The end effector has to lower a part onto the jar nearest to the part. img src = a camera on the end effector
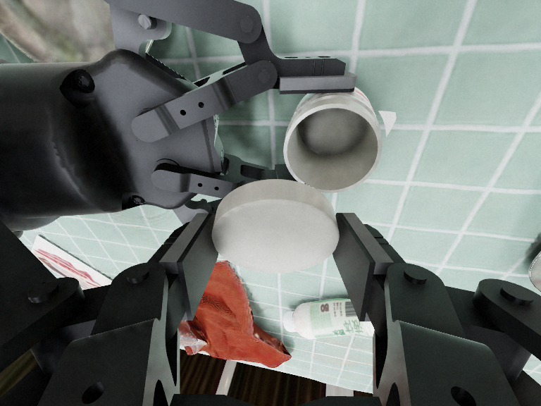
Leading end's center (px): (275, 223)
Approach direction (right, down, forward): [0.22, -0.59, 0.78]
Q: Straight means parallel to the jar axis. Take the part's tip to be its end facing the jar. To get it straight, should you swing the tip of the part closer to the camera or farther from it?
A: farther
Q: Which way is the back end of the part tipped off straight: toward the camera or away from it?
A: The back end is tipped away from the camera.
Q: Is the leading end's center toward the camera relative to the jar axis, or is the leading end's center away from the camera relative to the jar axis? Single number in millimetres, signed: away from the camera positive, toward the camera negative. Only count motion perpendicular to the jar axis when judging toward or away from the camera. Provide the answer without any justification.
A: 23.8
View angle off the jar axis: 24 deg
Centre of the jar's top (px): (330, 153)
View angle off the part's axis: 52 deg
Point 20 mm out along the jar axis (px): (329, 173)
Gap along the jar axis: 30.5 mm
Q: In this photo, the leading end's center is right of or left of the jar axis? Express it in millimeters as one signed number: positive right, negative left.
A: -18.8
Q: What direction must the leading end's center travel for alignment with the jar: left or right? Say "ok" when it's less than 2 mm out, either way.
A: Right
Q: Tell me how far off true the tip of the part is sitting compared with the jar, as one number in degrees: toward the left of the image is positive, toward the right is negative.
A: 12°
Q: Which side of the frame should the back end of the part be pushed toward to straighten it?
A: Left
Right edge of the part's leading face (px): (333, 225)
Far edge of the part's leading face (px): (270, 253)
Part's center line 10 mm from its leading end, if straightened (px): (270, 238)
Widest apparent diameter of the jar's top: 100 px
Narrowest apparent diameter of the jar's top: 88 px
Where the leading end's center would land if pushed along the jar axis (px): (286, 187)
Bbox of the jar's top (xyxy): [283, 103, 382, 193]
